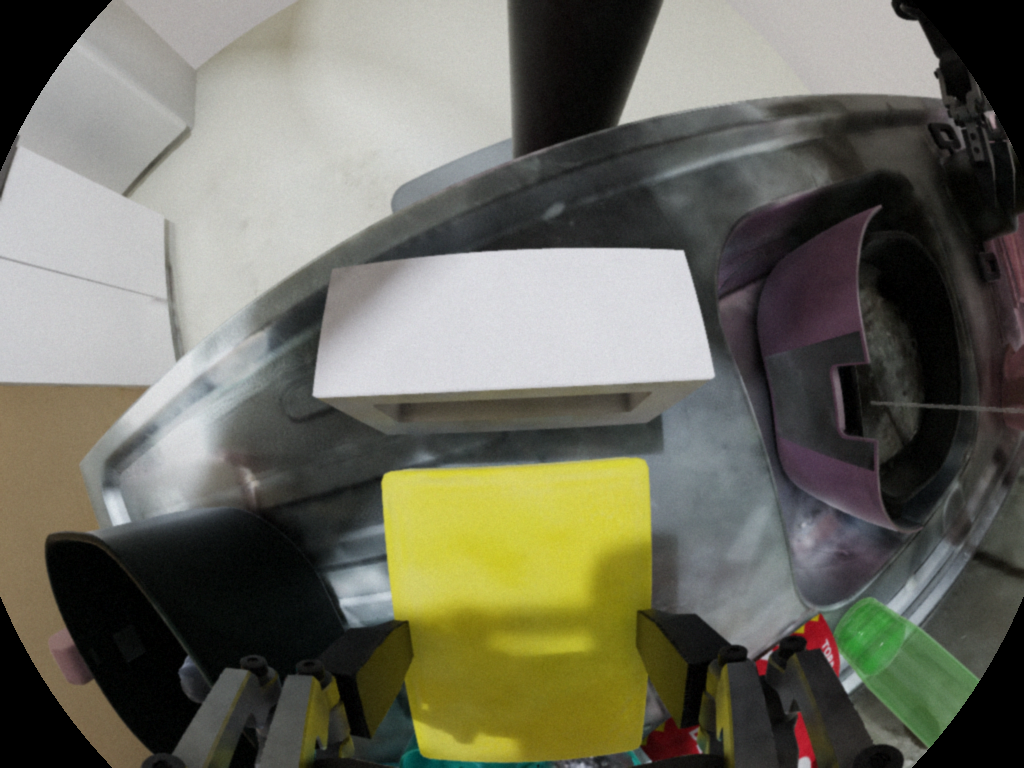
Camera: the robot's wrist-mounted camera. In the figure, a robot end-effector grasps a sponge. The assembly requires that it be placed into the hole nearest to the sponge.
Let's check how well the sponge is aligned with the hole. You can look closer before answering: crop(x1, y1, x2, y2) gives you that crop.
crop(180, 228, 720, 768)
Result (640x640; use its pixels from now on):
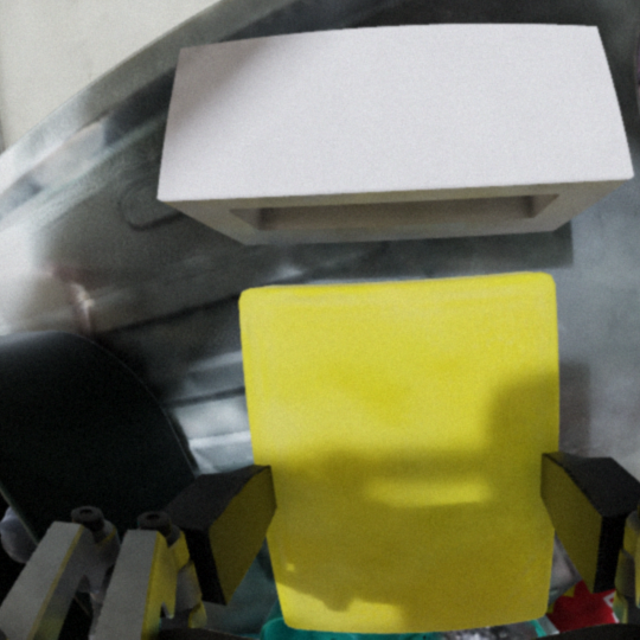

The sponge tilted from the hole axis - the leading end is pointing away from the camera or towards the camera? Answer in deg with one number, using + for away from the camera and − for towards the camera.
-7

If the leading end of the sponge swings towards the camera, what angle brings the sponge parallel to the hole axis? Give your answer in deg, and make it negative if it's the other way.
-7

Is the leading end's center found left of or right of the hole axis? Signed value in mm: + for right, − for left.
0

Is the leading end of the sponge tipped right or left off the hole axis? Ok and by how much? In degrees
left, 1 deg

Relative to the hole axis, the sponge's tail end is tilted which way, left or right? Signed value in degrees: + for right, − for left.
1

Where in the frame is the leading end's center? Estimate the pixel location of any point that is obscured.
(395, 281)

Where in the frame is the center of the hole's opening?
(394, 215)

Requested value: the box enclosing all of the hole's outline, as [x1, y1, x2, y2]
[225, 193, 561, 230]

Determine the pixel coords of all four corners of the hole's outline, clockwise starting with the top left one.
(225, 209), (561, 193), (533, 218), (259, 230)

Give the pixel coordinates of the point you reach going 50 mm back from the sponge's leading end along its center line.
(405, 451)

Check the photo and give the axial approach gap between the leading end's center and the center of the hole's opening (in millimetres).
19 mm

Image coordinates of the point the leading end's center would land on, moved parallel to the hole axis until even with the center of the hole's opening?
(393, 215)

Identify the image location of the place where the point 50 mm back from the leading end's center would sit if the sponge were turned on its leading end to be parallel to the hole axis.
(403, 459)

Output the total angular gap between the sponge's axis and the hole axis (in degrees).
7 deg
